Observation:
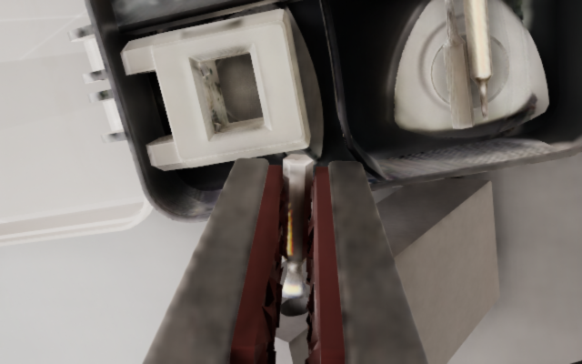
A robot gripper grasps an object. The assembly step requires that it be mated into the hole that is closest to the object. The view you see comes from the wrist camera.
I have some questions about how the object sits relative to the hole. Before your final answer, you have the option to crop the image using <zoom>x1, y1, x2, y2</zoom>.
<zoom>170, 90, 430, 350</zoom>
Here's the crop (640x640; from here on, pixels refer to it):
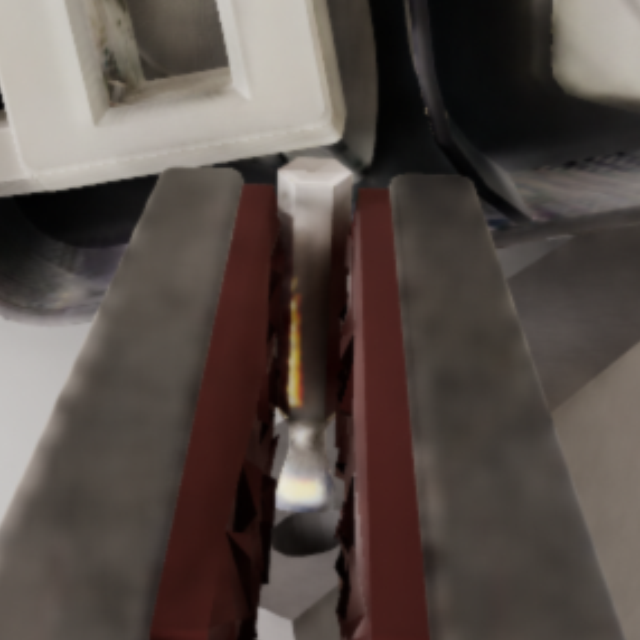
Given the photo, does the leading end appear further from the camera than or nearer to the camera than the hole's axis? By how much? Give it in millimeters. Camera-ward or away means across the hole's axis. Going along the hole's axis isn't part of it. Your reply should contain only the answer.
further, 0.1 mm
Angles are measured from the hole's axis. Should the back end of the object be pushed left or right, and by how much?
Left, 10°
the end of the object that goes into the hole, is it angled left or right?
left
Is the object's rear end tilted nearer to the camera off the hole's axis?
yes
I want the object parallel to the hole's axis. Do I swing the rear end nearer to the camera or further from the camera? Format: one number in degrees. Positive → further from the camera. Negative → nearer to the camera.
+14
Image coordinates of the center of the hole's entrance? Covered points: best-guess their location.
(311, 531)
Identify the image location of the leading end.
(305, 508)
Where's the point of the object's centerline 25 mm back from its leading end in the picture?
(314, 203)
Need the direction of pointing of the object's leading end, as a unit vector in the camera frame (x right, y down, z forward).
[-0.02, 0.88, 0.47]
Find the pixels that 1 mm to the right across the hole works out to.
13.7
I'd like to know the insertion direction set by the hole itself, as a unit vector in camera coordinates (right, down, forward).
[0.19, 0.94, 0.27]
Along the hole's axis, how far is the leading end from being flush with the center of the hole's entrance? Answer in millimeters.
1.8 mm
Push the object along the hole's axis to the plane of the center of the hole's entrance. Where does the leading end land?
(310, 530)
